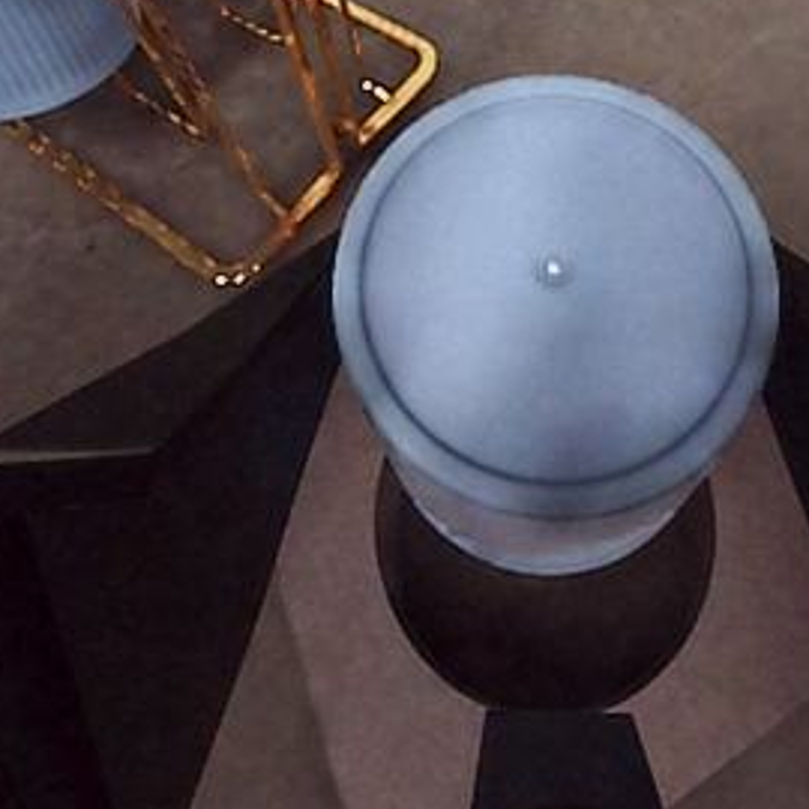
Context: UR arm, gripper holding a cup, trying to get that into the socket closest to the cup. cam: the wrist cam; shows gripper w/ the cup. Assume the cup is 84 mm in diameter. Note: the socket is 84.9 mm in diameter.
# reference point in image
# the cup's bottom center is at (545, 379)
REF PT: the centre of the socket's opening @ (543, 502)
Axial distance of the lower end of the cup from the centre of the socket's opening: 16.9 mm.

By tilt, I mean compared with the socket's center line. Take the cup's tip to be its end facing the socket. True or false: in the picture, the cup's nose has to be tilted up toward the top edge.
False
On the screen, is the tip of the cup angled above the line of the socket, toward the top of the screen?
Yes
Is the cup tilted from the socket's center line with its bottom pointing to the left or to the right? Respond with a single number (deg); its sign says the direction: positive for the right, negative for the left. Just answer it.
+1
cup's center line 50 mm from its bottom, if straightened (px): (550, 300)
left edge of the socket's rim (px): (374, 503)
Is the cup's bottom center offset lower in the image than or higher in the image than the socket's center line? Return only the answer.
higher
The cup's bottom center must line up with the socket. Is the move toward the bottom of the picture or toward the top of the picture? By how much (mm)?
down, 25.2 mm
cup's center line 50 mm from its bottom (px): (547, 345)
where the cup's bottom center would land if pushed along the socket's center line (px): (544, 398)
